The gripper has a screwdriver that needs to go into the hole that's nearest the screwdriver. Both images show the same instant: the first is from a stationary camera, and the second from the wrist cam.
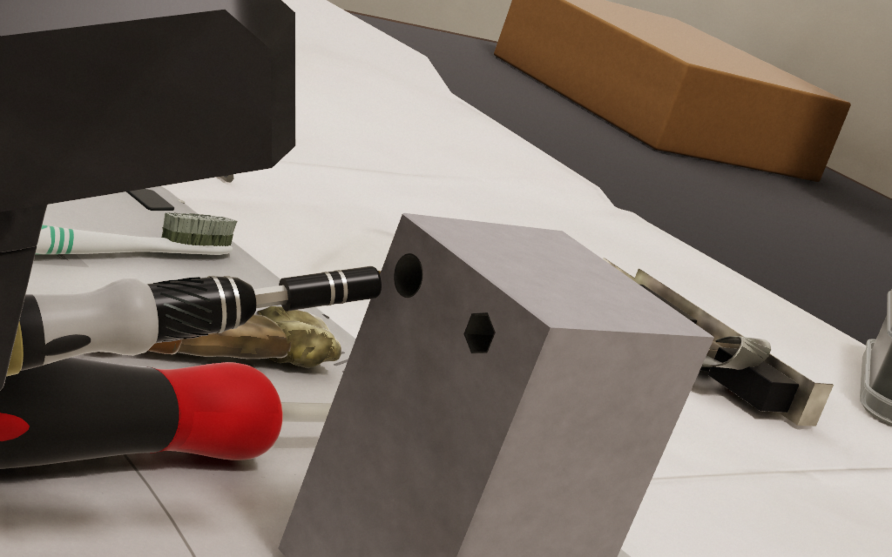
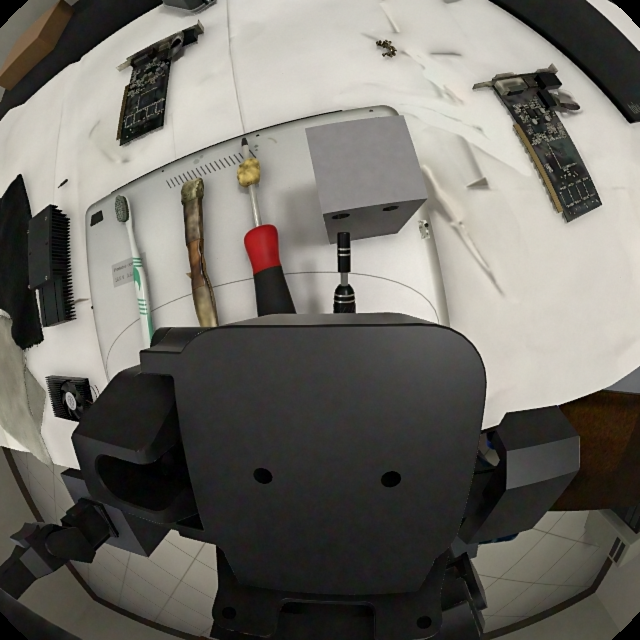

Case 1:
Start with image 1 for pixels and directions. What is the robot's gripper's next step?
Swing the screwdriver's tail end 12° up in the image and 16° closer to the camera, pivoting on its leading end. Move the screwdriver 1.8 mm up in the image and 0.9 mm closer to the camera. Then slide it straight in.
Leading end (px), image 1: [375, 281]
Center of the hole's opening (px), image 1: [408, 275]
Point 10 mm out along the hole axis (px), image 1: [370, 272]
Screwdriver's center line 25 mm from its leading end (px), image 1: [258, 298]
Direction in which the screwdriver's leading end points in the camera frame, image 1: [0.89, -0.13, 0.43]
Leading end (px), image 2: [343, 232]
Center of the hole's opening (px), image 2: [340, 216]
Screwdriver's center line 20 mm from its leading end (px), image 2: [344, 272]
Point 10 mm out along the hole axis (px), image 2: [344, 236]
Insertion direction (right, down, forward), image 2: [-0.18, -0.98, -0.06]
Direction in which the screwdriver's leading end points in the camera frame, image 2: [-0.03, -0.93, -0.36]
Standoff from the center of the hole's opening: 7.7 mm
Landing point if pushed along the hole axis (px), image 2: [340, 217]
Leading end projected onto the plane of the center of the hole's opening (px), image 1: [404, 284]

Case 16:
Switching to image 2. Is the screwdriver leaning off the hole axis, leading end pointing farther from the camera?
No

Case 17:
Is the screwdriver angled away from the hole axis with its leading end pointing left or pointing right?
Right

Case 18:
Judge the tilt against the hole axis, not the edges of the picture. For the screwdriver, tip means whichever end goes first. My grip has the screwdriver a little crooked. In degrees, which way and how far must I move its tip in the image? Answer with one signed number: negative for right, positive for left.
10°
